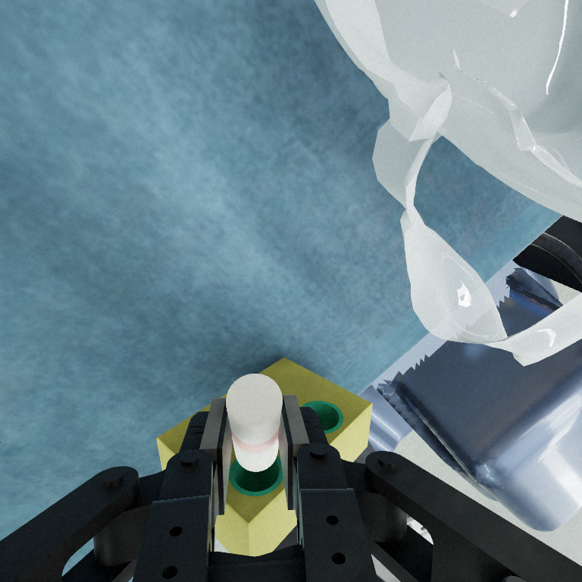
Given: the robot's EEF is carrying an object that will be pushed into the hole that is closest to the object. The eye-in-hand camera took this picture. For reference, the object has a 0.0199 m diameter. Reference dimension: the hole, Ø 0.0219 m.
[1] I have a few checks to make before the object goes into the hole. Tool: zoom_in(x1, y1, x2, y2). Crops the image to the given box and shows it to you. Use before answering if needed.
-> zoom_in(150, 290, 380, 520)
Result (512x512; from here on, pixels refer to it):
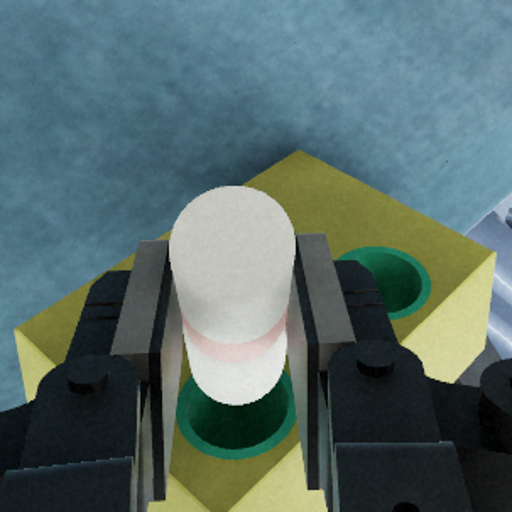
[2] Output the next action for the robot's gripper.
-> Tilt the object's tail end 27.3° away from the camera, pivoting on its leading end. Then guide it straight in.
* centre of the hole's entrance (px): (237, 404)
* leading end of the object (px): (237, 354)
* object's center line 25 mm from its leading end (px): (235, 315)
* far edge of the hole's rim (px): (236, 363)
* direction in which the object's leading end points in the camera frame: [-0.06, 0.62, 0.79]
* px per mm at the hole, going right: 4.7
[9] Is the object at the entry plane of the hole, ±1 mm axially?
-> no
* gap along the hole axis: 14 mm
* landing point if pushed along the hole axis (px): (239, 403)
